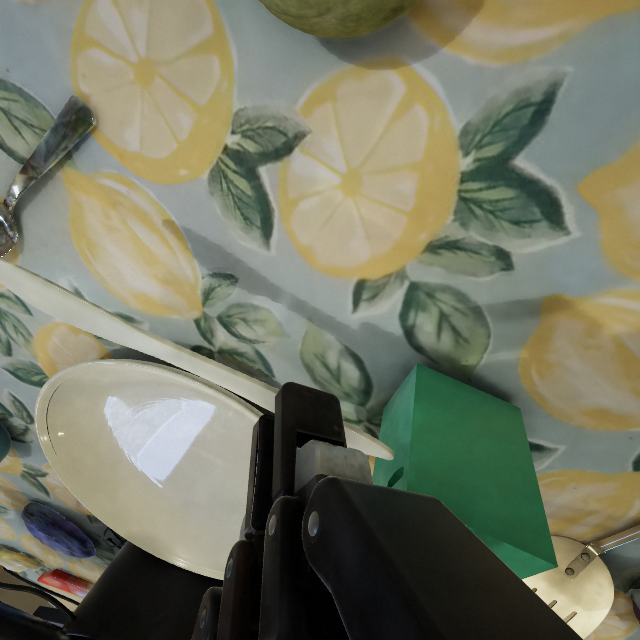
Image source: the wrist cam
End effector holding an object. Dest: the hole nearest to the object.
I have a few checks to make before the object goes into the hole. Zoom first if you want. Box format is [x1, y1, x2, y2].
[330, 400, 450, 520]
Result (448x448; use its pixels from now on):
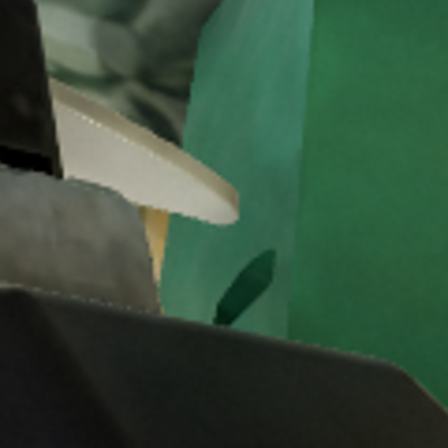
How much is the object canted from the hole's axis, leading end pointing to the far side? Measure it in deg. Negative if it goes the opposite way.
11
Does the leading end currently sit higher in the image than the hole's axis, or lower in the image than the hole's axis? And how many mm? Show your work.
Leading end at (234, 210), hole at (243, 289)
Gap along the axis ≈ 5.3 mm
Pushed straight in, it lands at (282, 232)
Its miss has a component of 68.9 px toward the top of the picture
Scale that way ≈ 10.31 px/mm
Offset = 68.9 / 10.31 = 6.7 mm
Answer: 6.7 mm higher
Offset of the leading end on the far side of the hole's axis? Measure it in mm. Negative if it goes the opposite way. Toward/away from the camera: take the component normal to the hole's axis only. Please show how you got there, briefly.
Leading end at (234, 210), hole at (243, 289)
Gap along the axis ≈ 5.3 mm
Pushed straight in, it lands at (282, 232)
Its miss has a component of 19.9 px to the near side
Scale that way ≈ 3.4 px/mm
Offset = 19.9 / 3.4 = 5.9 mm
Answer: -5.9
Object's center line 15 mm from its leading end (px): (106, 149)
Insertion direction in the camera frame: [0.92, 0.40, -0.03]
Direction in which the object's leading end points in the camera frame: [0.87, 0.46, 0.15]
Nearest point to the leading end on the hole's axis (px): (196, 268)
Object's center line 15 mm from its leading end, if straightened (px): (97, 148)
